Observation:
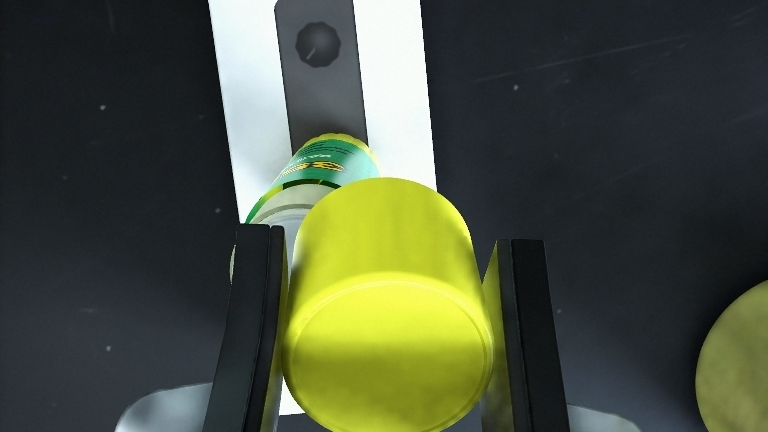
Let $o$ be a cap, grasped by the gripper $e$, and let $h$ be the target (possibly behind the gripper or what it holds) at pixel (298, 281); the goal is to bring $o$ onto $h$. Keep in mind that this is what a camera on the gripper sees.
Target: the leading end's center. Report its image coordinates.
[383, 257]

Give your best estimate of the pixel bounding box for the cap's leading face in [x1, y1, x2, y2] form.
[293, 176, 471, 329]

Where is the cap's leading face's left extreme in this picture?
[294, 243]

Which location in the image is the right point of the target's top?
[365, 294]

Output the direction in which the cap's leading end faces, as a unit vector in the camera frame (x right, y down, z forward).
[-0.03, -0.47, 0.88]

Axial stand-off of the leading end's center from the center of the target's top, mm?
9.0 mm

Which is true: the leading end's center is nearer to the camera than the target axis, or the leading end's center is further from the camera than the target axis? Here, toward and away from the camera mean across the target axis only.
Nearer

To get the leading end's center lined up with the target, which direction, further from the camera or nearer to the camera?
Further

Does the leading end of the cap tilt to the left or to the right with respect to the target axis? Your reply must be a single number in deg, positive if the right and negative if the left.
-5.0

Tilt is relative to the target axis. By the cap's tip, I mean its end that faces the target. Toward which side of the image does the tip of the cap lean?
Left

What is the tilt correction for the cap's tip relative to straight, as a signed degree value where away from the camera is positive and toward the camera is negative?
+15.3°

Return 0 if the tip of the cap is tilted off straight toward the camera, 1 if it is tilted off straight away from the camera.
0
